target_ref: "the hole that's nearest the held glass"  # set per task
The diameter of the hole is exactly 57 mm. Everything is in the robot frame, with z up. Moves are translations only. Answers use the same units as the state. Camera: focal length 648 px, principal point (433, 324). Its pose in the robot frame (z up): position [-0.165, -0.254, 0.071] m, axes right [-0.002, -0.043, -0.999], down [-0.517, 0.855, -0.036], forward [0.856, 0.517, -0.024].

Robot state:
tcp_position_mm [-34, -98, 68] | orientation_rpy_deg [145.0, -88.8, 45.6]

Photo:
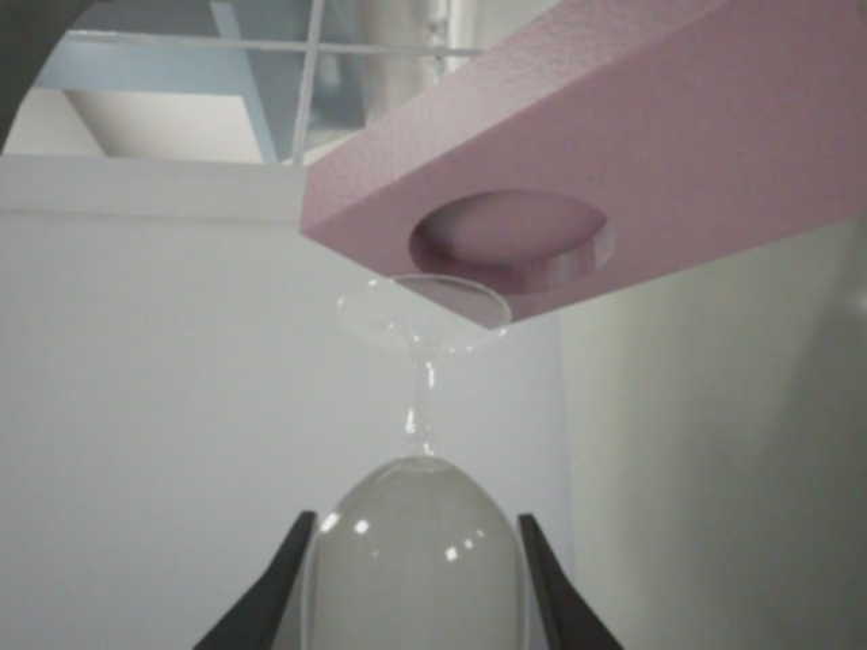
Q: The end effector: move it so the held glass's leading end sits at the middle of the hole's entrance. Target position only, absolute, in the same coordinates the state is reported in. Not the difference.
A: [-49, -129, 45]
